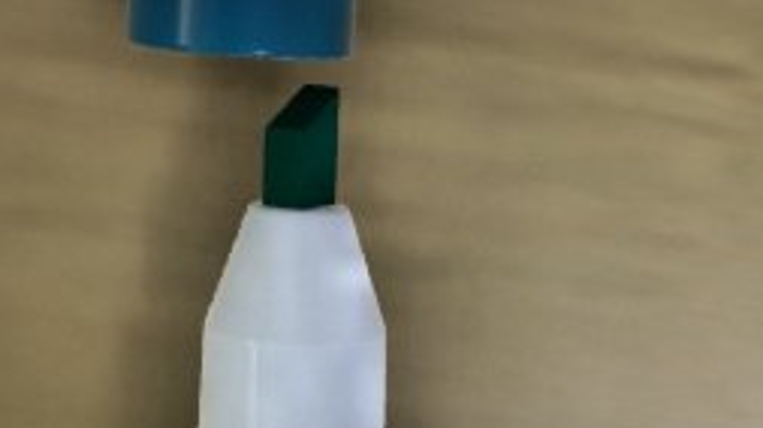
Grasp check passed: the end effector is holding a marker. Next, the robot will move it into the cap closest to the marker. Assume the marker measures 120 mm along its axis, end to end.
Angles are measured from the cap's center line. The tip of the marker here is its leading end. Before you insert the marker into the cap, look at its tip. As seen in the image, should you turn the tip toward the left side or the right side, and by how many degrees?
The right side, 2 degrees

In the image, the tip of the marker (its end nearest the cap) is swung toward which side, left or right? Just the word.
left

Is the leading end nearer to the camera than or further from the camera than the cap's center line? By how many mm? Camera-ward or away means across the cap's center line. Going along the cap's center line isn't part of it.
Hard to tell from this view: probably between 8.0 mm nearer and 6.0 mm further. A closer look or another angle would help.

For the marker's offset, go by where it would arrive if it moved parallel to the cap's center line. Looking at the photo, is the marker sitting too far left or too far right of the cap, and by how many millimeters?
Too far right, 4.7 mm

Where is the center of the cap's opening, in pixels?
[239, 50]

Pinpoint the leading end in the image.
[310, 86]

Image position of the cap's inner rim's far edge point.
[241, 45]

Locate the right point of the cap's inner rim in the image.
[339, 57]

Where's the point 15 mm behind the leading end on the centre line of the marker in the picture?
[302, 316]

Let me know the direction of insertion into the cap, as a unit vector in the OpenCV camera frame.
[0.07, -0.96, -0.28]

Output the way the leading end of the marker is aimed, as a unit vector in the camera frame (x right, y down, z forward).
[0.04, -0.96, -0.28]

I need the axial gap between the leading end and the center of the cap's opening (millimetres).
1.8 mm

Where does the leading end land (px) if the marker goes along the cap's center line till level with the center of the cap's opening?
[312, 56]
